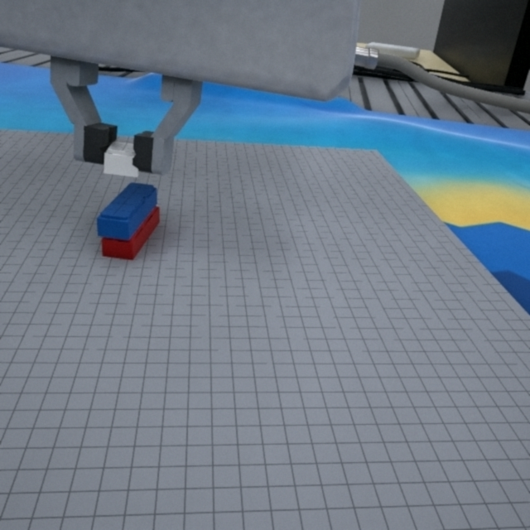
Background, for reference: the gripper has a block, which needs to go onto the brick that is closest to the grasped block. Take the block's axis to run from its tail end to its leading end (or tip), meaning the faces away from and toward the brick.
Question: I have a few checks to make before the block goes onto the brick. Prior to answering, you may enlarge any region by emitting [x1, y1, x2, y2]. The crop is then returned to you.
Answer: [70, 120, 210, 260]
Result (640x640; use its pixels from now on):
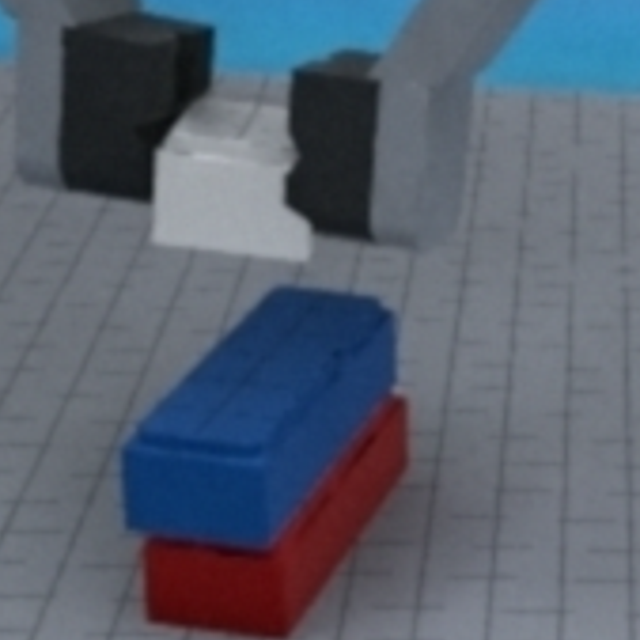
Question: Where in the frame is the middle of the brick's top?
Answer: (266, 356)
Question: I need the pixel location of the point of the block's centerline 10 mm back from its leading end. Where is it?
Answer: (248, 135)
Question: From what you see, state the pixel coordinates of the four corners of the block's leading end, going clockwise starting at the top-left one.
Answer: (183, 195), (326, 213), (307, 262), (151, 243)
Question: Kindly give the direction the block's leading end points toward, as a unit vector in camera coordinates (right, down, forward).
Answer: [-0.15, 0.92, 0.36]
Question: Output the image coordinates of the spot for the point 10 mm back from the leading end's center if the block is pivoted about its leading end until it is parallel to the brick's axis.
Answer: (239, 137)
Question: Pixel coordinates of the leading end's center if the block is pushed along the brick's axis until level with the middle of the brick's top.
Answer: (248, 365)
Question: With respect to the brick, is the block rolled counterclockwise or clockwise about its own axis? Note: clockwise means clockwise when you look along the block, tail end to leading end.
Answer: counterclockwise
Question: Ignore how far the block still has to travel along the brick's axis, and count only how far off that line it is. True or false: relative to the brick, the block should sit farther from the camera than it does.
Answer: True
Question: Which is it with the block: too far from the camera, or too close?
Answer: Too close to the camera, 2.5 mm.
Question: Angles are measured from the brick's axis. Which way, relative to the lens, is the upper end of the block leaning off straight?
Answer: Away from the lens
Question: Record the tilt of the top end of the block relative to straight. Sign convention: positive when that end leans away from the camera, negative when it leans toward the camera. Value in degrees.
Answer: 6°
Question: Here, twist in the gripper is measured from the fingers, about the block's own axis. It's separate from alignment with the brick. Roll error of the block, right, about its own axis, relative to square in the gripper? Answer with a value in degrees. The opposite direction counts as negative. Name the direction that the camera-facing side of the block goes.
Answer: 14
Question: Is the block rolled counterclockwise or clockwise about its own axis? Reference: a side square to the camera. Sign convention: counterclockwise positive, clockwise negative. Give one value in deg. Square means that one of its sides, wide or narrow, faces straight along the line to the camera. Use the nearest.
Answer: -6
